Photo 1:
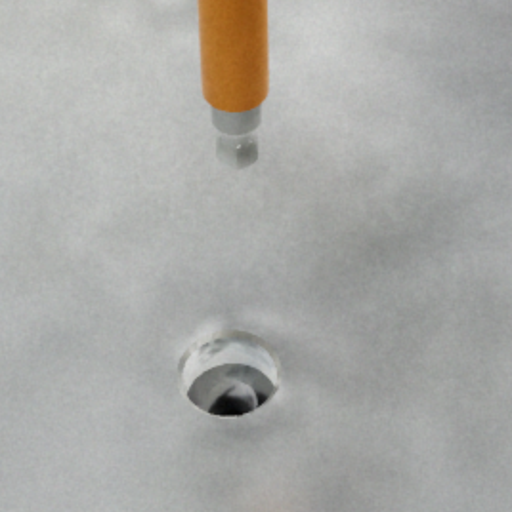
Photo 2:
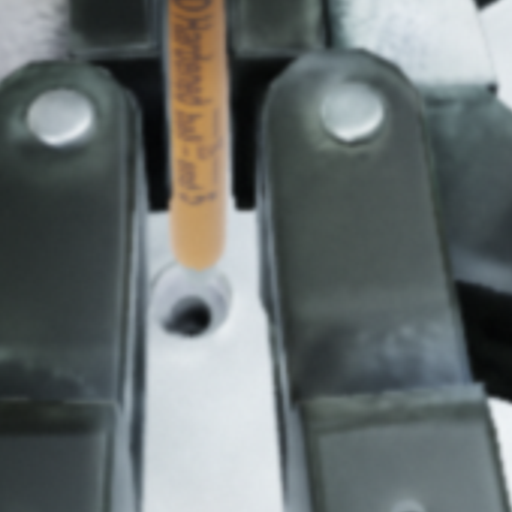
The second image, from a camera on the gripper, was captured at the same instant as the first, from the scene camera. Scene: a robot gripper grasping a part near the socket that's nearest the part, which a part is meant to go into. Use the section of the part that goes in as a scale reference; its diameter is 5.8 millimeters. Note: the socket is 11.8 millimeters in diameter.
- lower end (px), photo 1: (237, 158)
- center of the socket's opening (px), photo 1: (229, 373)
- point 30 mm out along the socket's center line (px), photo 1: (215, 230)
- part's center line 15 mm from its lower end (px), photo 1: (234, 66)
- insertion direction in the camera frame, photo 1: [0.03, 0.53, 0.85]
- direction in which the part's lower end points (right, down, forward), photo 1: [0.00, 0.60, 0.80]
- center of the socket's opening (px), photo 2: (190, 298)
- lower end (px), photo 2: (198, 271)
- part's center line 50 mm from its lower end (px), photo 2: (195, 122)
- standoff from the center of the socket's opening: 31.0 mm
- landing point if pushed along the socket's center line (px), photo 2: (202, 361)
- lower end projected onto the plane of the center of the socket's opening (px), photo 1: (249, 309)

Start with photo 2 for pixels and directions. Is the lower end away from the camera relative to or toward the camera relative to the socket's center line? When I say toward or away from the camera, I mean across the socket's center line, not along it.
toward

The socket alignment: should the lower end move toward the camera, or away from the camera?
away

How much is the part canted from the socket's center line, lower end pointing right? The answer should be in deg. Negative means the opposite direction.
0

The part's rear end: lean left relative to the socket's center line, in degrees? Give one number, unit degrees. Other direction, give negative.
0

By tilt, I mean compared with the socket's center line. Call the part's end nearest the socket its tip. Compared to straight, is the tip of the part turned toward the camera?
No

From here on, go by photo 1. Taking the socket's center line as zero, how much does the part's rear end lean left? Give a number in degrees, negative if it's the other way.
-2

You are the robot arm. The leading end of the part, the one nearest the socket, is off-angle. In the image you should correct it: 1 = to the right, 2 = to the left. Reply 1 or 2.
1
